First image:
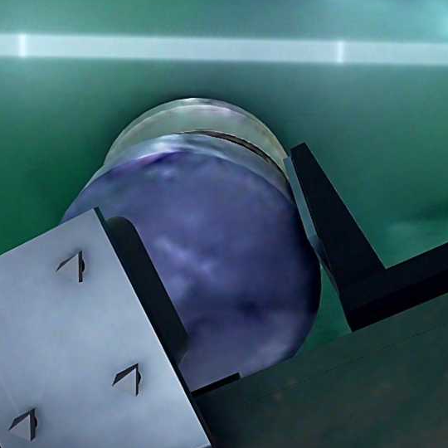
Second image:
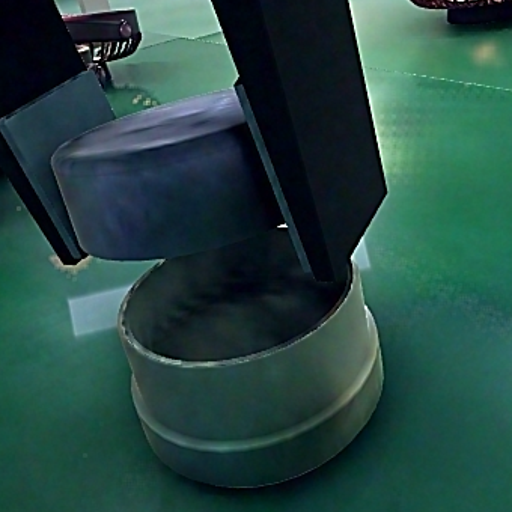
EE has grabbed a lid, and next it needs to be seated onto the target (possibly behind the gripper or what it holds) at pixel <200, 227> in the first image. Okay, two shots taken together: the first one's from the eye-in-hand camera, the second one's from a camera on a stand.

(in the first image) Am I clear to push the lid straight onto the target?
Not yet. Tilt the lid's rear end 6° to the right, pivoting on its leading end. Move the lid 3.8 mm to the right and 1.4 mm further from the camera. Then slide it straight on.
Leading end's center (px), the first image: (188, 255)
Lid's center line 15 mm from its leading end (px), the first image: (183, 279)
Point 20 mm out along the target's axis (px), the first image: (203, 256)
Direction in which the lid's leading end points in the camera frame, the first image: [0.08, -0.34, 0.94]
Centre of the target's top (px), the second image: (237, 285)
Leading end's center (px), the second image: (213, 197)
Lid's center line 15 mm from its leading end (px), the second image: (196, 136)
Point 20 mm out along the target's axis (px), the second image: (219, 211)
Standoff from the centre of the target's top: 21.9 mm
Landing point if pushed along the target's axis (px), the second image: (234, 276)
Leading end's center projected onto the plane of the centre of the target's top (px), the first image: (186, 224)
